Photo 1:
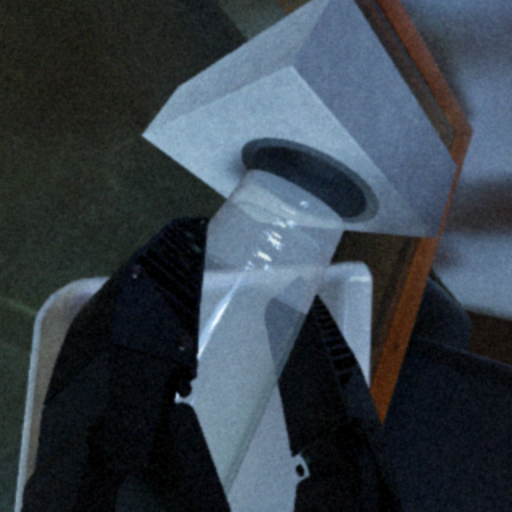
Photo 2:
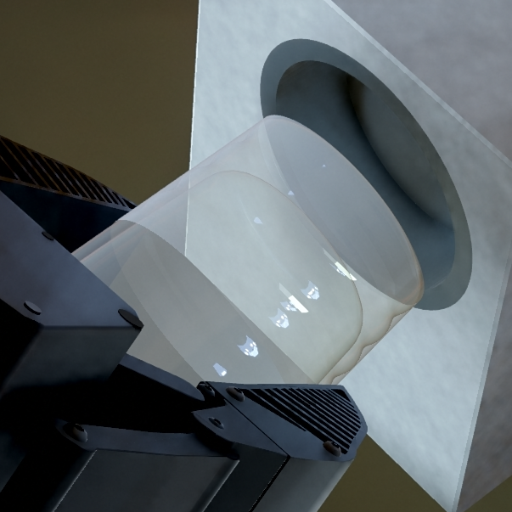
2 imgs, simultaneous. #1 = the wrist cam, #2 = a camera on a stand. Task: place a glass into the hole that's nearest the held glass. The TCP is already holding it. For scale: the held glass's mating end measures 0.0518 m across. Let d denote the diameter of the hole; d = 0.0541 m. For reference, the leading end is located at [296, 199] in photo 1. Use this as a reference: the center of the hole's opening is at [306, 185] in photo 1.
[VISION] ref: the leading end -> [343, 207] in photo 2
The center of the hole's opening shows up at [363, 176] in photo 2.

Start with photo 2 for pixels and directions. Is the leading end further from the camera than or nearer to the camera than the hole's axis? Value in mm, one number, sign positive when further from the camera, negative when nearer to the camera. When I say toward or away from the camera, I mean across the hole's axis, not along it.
3

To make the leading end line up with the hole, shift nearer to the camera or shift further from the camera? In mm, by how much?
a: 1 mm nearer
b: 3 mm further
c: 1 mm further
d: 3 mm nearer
d

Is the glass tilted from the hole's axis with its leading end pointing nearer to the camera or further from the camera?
Nearer

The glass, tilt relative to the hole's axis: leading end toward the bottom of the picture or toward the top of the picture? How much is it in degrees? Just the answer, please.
6 degrees up

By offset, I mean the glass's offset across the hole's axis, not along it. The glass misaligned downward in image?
Yes
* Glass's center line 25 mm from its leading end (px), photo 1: [267, 248]
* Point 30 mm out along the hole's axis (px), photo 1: [277, 247]
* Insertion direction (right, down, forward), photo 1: [0.42, -0.83, 0.37]
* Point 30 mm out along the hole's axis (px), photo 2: [252, 251]
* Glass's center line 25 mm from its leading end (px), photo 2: [254, 283]
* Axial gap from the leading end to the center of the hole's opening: 6 mm
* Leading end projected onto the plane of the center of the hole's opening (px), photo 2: [365, 193]
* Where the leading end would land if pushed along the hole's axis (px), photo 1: [301, 187]

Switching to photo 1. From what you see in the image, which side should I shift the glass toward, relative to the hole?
The right

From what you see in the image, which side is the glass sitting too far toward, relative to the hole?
The left
